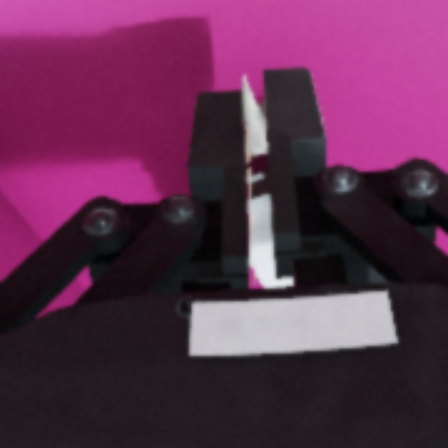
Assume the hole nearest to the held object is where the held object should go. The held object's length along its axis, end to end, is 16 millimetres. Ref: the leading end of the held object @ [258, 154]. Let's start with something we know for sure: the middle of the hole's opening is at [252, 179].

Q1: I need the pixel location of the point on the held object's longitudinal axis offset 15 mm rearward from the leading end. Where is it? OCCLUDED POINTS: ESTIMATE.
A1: [245, 79]
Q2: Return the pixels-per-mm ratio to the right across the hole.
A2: 6.0
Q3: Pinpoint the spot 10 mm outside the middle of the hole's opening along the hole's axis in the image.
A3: [228, 133]
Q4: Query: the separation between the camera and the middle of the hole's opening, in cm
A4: 14.0 cm
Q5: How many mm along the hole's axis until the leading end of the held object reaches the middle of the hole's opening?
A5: 5.1 mm
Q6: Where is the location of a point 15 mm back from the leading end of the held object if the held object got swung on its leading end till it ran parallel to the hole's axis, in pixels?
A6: [221, 81]
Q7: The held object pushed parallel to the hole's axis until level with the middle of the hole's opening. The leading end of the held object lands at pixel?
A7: [269, 178]
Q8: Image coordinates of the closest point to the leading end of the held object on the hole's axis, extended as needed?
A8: [240, 156]
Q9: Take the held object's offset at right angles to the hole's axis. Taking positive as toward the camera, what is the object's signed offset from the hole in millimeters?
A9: +2.1 mm
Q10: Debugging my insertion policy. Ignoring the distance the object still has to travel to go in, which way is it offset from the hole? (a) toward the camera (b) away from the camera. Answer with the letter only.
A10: a
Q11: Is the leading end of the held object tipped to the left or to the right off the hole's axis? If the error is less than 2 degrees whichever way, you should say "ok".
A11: Left
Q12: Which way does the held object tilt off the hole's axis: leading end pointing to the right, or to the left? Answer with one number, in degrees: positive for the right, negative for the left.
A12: -13
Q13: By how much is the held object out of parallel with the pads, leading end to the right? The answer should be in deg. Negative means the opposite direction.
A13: 4
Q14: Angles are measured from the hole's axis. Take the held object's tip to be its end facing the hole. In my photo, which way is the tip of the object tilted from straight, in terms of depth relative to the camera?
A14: Away from the camera
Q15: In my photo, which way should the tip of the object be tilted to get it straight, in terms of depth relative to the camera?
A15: Toward the camera
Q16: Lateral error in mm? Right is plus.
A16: 2.7 mm
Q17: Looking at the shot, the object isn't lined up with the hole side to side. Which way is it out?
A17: Right
